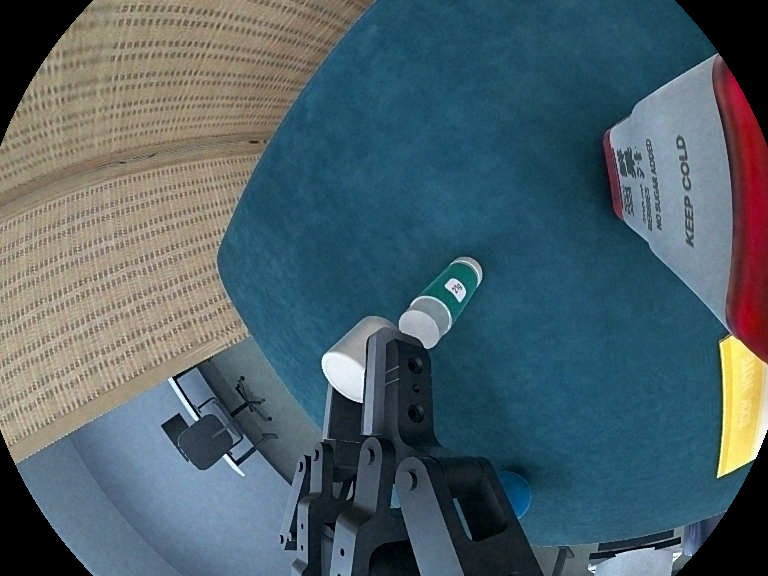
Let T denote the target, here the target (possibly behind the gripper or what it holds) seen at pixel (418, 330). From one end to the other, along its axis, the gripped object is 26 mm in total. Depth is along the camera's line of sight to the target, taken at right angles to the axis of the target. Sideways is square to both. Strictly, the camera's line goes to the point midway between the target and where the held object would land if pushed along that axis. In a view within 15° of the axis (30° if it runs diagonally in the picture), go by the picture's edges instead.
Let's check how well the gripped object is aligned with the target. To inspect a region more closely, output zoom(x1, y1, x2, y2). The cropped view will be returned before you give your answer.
zoom(320, 260, 460, 400)
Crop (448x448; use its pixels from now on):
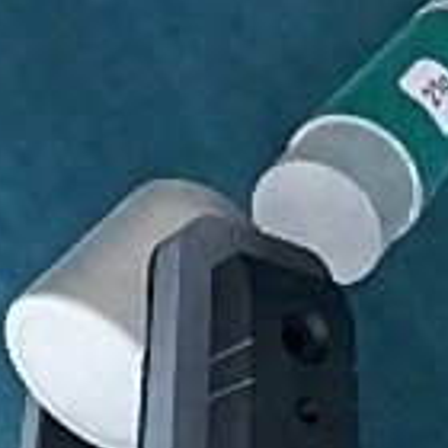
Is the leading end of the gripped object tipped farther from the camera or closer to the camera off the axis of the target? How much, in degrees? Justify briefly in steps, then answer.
If it were straight, the gripped object would be seen about 48° from end-on
It's seen about 49° from end-on
Its rear end leans 49 - 48 = 1° farther from the camera, so its leading end points closer to the camera
Answer: 1 degree closer
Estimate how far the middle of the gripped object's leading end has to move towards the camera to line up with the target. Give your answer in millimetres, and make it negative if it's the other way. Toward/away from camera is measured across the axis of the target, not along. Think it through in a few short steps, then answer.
Leading end at (199, 258), target at (314, 226)
Gap along the axis ≈ 21.4 mm
Pushed straight on, it lands at (274, 184)
Its miss has a component of 2.8 px closer to the camera
Scale that way ≈ 4.98 px/mm
Offset = 2.8 / 4.98 = 0.6 mm
Answer: -0.6
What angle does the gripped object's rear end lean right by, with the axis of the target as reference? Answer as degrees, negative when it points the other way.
3
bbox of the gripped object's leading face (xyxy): [121, 177, 283, 331]
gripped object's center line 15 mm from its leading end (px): (137, 326)
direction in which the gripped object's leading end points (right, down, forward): [0.50, -0.44, 0.75]
